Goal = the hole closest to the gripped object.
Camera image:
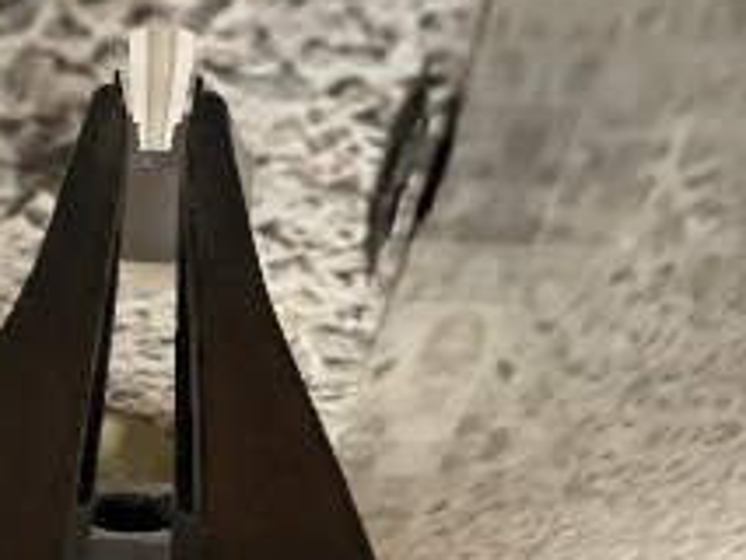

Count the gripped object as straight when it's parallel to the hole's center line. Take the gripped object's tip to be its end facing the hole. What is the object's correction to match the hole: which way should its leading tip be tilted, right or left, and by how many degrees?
Right, 13 degrees
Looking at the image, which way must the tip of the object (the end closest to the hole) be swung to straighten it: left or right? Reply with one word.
right
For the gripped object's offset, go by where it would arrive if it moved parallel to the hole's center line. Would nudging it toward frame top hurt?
No
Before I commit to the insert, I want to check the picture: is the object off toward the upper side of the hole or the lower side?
It's off toward the lower side in the picture.
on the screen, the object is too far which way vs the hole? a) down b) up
a
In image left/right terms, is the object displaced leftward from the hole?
No
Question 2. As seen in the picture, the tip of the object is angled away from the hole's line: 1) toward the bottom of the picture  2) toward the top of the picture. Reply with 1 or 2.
2
